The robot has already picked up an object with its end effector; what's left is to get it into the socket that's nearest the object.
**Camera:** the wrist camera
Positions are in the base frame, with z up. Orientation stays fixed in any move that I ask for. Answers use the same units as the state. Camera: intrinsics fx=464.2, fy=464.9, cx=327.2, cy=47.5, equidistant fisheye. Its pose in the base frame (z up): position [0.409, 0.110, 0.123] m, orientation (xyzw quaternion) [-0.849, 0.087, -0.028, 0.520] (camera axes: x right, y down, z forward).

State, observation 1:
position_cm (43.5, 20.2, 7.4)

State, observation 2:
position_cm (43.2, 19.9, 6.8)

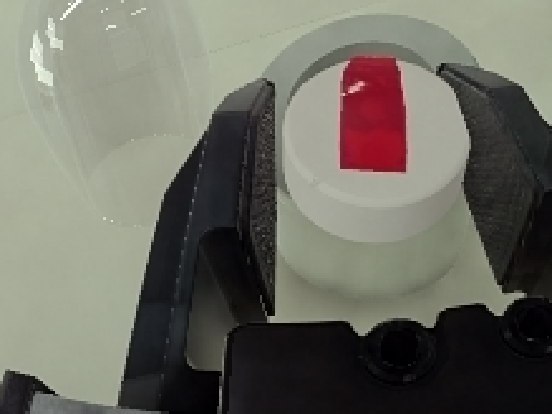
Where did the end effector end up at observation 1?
(43.5, 20.2, 7.4)

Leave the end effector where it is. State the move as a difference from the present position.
(0.0, 0.0, 0.0)

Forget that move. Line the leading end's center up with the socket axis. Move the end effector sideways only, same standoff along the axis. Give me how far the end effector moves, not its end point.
(0.1, 2.2, 0.7)
